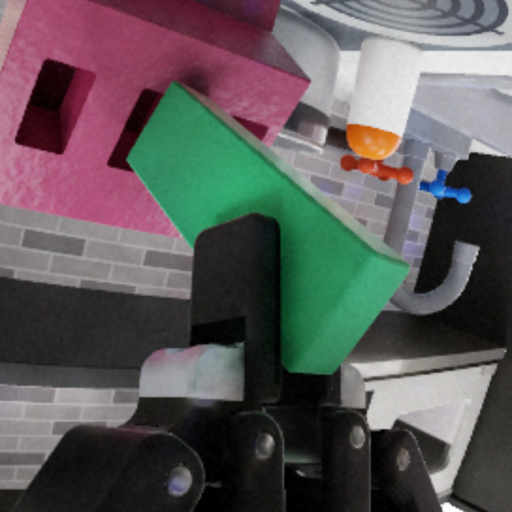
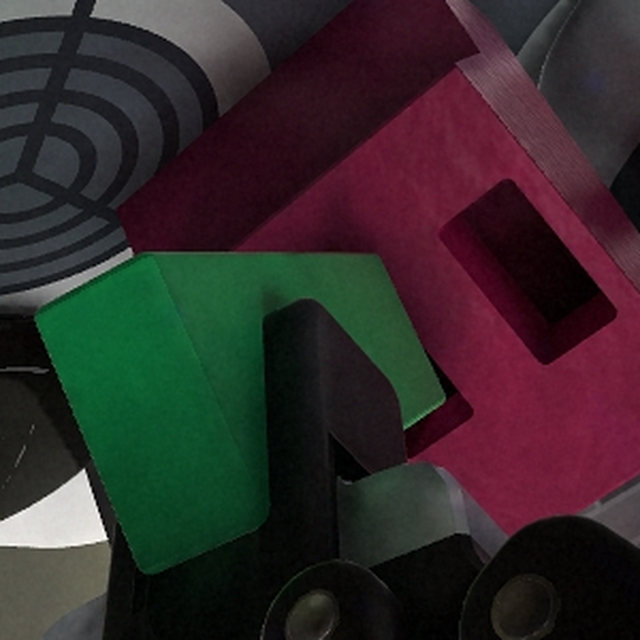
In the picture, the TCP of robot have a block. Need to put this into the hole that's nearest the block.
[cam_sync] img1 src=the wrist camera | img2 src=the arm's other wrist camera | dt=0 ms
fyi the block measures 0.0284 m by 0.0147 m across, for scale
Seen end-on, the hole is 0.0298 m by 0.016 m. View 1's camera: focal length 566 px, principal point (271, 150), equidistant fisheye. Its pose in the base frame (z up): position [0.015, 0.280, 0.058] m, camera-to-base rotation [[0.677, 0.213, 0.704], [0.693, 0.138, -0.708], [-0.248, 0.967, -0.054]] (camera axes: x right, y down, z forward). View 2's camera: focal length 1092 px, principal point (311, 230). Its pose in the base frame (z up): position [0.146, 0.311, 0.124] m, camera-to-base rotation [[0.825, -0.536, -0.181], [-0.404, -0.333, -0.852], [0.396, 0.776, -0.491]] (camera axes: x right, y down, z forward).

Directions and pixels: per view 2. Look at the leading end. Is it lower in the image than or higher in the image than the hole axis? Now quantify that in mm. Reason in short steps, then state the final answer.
Leading end at (376, 342), hole at (389, 372)
Gap along the axis ≈ 3.7 mm
Pushed straight in, it lands at (380, 336)
Its miss has a component of 35.9 px up in the image
Scale that way ≈ 5.38 px/mm
Offset = 35.9 / 5.38 = 6.7 mm
So: higher, 6.7 mm
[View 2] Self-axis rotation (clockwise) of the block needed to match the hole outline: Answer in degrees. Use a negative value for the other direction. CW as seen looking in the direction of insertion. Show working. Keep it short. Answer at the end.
Across its leading end, its midline runs from (341, 268) to (412, 417)
Matched to the hole, that would run from (329, 276) to (424, 410)
So it's rolled about 11° clockwise
So: -11
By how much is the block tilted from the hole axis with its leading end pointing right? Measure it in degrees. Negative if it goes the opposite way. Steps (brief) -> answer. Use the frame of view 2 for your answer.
Leading end at (376, 342)
50 mm back along its center line: (280, 371)
If it were straight, that would be at (297, 456)
The difference has a component of 19.9 px left
At about 7.41 px/mm, that's 19.9 / 7.41 = 2.7 mm
Its tail end leans asin(2.7 / 50) = 3° that way, so its leading end points right
So: 3
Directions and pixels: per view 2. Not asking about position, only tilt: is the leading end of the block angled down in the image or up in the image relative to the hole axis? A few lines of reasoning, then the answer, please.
Leading end at (376, 342)
50 mm back along its center line: (280, 371)
If it were straight, that would be at (297, 456)
The difference has a component of 79.5 px up in the image
At about 7.24 px/mm, that's 79.5 / 7.24 = 11.0 mm
Its tail end leans asin(11.0 / 50) = 13° that way, so its leading end points down in the image
So: down
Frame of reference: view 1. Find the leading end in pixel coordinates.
(166, 127)
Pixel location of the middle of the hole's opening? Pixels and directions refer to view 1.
(147, 134)
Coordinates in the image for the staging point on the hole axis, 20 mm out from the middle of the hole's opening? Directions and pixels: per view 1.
(160, 174)
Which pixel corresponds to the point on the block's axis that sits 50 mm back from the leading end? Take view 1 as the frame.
(248, 214)
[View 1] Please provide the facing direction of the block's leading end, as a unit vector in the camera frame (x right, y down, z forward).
[-0.52, -0.43, 0.73]
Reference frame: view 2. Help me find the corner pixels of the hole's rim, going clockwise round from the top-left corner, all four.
(303, 332), (370, 281), (477, 413), (407, 461)
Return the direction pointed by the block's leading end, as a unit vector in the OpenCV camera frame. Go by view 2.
[0.31, 0.02, 0.95]
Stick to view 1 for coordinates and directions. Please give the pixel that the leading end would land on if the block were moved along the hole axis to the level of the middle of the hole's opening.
(164, 121)
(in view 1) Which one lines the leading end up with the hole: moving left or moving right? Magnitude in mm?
left, 6.3 mm
